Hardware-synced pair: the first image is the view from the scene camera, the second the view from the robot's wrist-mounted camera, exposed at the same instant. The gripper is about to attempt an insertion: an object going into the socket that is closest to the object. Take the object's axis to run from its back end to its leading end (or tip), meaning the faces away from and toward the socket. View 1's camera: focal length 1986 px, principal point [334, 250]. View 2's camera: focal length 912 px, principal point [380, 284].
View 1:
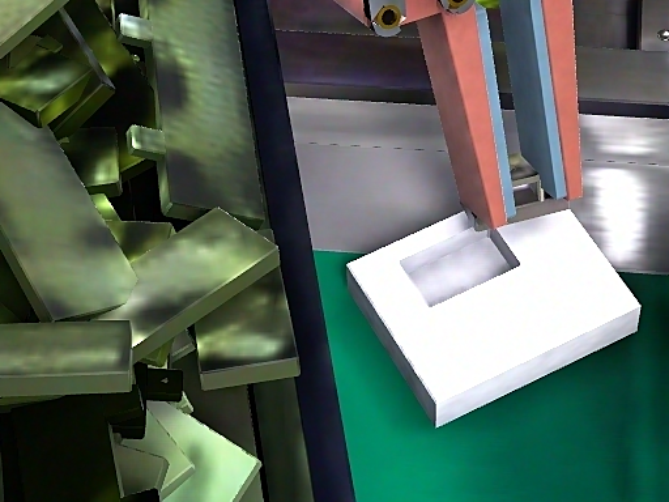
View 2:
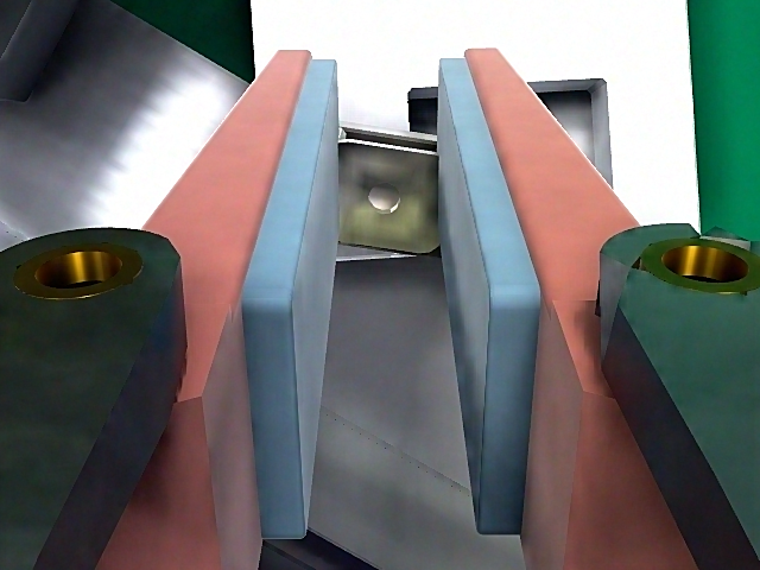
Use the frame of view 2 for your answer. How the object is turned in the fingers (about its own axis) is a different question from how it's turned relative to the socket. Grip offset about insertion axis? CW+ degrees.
+9°
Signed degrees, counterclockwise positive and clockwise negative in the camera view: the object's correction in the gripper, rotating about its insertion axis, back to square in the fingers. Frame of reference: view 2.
9°
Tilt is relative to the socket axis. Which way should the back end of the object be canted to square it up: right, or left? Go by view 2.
It should be canted right.
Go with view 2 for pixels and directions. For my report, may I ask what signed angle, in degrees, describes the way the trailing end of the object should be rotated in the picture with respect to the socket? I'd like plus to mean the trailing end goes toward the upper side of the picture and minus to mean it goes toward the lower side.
+19°
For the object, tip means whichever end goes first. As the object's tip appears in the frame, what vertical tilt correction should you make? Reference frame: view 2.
Tip tilted down
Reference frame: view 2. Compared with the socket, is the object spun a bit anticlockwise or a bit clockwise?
clockwise
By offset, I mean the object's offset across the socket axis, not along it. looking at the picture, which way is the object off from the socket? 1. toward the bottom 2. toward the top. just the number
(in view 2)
1
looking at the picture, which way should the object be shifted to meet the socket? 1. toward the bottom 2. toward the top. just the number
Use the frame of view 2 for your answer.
2
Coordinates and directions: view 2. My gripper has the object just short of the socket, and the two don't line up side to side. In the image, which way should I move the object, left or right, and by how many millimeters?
Right, 20 mm
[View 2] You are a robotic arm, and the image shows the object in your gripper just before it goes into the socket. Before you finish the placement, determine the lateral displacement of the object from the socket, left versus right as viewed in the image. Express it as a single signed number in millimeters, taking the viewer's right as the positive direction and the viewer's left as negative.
-20 mm
